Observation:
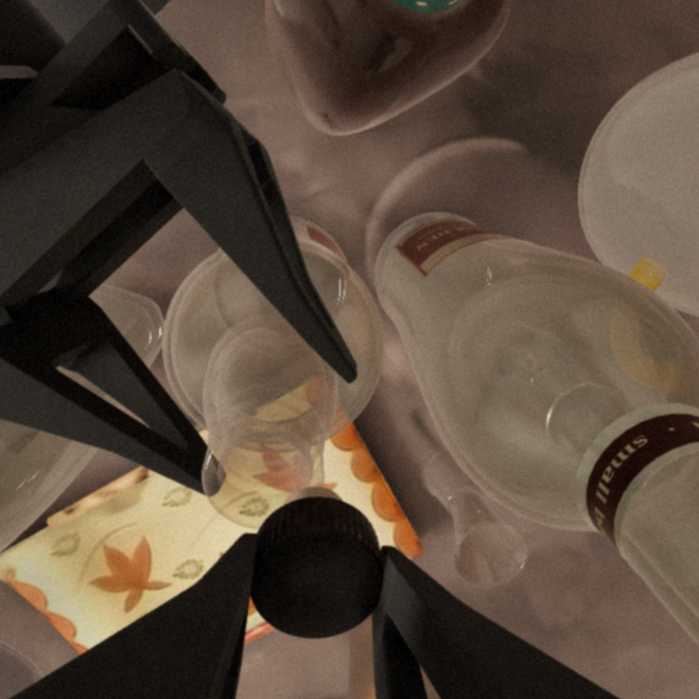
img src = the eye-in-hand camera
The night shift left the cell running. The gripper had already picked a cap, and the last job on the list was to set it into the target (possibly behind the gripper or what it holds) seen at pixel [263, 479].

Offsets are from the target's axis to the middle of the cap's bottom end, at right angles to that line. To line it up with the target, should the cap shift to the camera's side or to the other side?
the camera's side
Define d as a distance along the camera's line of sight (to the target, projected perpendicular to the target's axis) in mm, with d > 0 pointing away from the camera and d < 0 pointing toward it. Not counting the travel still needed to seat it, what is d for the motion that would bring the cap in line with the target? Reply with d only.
-7.2
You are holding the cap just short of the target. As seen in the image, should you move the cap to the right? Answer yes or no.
No
